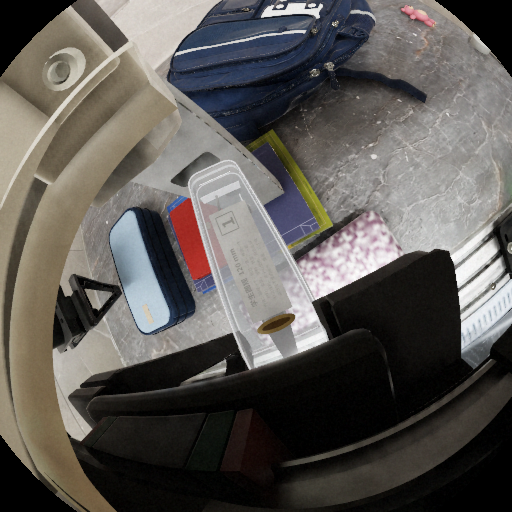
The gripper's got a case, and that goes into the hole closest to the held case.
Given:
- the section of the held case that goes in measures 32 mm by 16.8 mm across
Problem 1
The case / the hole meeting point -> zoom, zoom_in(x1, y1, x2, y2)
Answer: zoom_in(130, 30, 440, 340)
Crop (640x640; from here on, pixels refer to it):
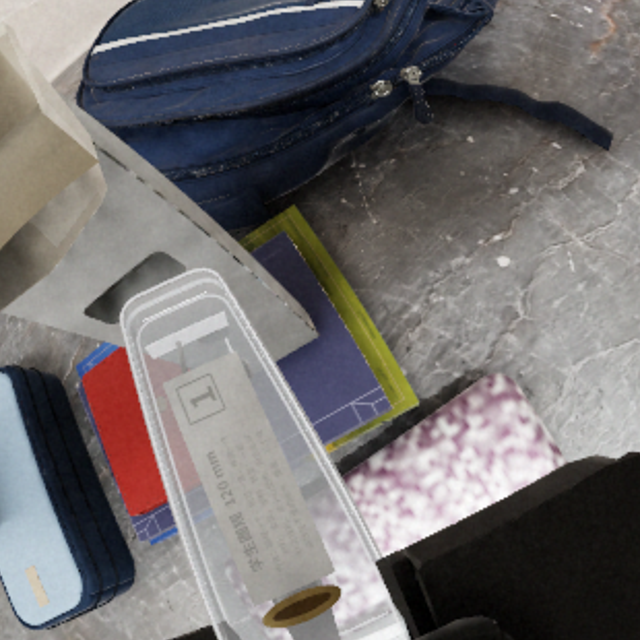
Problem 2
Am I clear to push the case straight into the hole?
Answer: No. Swing the case's rear end 3° away from the viewer, pivoting on its leading end. Twist it 21° anticlockwise, as seen from its rear end. Shift the case 9.2 mm to the left and 8.2 mm away from the viewer. Then guide it straight in.
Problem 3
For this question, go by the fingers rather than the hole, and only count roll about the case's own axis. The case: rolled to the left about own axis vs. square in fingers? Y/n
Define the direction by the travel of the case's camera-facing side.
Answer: no
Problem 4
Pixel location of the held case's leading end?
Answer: x=168, y=293
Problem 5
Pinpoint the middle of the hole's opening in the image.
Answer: x=134, y=290
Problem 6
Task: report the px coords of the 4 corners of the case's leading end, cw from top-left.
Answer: x=118, y=299, x=205, y=259, x=214, y=288, x=136, y=324
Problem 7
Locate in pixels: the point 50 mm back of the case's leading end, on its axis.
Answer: x=234, y=446
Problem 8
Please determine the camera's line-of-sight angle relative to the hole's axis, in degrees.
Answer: 55°
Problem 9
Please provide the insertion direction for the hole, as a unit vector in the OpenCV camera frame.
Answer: [-0.41, -0.90, 0.14]
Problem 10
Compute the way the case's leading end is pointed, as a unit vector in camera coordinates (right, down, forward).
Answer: [-0.40, -0.90, 0.18]
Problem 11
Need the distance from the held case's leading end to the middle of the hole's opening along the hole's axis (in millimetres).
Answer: 11.8 mm
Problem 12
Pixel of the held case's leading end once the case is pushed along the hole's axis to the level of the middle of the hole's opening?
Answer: x=156, y=264
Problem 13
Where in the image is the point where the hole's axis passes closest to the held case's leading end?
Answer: x=145, y=318
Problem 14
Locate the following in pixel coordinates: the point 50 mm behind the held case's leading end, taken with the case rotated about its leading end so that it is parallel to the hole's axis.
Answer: x=238, y=447
